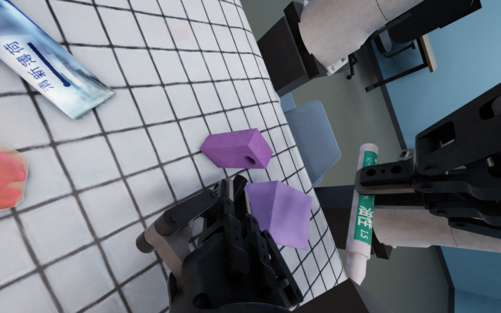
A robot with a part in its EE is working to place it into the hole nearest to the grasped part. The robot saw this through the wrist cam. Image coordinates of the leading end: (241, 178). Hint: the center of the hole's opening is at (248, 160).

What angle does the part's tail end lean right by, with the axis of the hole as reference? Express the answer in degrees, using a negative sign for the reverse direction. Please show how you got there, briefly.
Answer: Leading end at (241, 178)
10 mm back along its center line: (237, 186)
If it were straight, that would be at (237, 186)
The difference has a component of 0.2 px left
At about 0.95 px/mm, that's 0.2 / 0.95 = 0.2 mm
Its tail end leans asin(0.2 / 10) = 1° that way, so its leading end points right
Final answer: -1
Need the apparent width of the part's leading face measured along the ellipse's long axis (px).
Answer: 14
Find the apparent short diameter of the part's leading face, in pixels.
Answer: 5
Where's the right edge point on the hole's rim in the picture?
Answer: (255, 163)
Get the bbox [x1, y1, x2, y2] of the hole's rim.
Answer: [242, 156, 255, 164]
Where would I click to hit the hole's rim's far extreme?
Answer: (247, 163)
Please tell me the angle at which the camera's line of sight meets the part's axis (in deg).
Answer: 67
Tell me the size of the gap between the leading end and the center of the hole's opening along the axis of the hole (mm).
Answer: 21.3
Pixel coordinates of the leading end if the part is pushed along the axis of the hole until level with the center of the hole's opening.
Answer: (249, 162)
